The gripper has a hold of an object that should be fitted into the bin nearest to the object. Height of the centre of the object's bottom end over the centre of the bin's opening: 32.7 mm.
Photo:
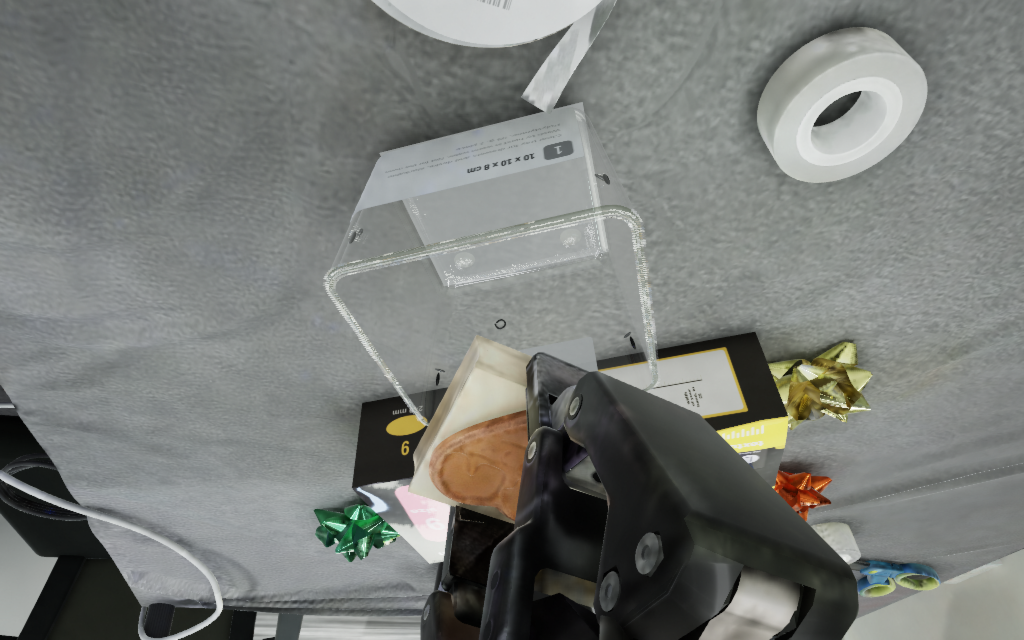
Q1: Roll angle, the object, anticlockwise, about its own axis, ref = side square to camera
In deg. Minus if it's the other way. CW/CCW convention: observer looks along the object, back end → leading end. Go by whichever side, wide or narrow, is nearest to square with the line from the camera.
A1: -29
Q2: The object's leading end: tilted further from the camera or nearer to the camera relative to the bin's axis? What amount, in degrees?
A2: 20 deg further
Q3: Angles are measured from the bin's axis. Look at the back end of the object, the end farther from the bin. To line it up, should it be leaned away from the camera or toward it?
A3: Away
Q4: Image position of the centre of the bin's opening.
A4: [510, 342]
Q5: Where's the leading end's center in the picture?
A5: [515, 423]
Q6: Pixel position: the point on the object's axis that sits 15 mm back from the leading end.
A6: [517, 454]
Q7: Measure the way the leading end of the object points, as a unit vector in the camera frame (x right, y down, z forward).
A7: [-0.04, -0.49, 0.87]
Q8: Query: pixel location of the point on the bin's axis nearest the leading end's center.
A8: [516, 421]
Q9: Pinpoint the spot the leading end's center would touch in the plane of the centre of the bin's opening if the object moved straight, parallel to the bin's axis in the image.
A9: [510, 344]
